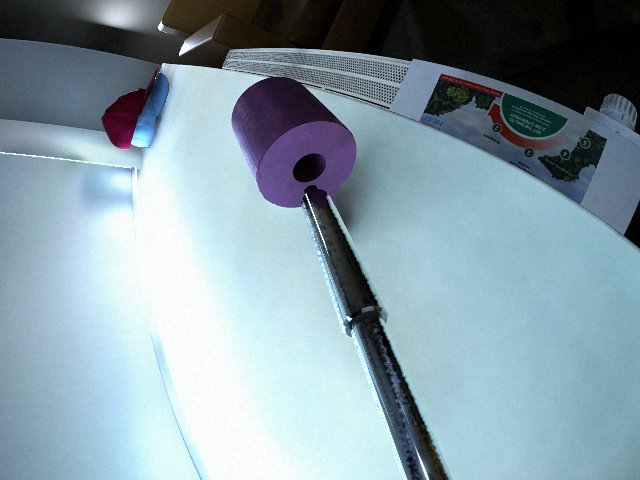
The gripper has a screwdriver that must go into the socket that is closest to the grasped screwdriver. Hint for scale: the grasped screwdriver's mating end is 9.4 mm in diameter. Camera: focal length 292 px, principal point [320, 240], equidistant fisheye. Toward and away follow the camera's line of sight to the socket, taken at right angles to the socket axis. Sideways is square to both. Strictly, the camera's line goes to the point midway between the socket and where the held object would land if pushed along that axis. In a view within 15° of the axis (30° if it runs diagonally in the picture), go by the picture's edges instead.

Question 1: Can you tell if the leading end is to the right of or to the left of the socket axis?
left
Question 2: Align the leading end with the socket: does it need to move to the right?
yes
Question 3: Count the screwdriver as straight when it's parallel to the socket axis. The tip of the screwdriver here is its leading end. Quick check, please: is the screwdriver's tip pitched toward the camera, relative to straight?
No
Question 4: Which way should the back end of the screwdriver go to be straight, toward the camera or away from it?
Away from the camera, by 20.8°.
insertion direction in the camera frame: [-0.42, -0.74, 0.53]
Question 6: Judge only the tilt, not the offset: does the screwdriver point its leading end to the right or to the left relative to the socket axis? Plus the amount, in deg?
3.9° right
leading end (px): [309, 186]
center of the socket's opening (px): [309, 168]
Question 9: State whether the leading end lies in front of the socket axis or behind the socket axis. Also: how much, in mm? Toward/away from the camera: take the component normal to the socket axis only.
2.2 mm in front
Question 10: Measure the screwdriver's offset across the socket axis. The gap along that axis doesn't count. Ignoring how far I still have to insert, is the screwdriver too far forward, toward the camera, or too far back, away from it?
It's too far forward.
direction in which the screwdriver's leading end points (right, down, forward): [-0.21, -0.58, 0.78]
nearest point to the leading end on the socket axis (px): [320, 184]
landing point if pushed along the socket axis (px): [299, 170]
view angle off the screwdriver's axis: 27.8°
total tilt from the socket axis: 21.2°
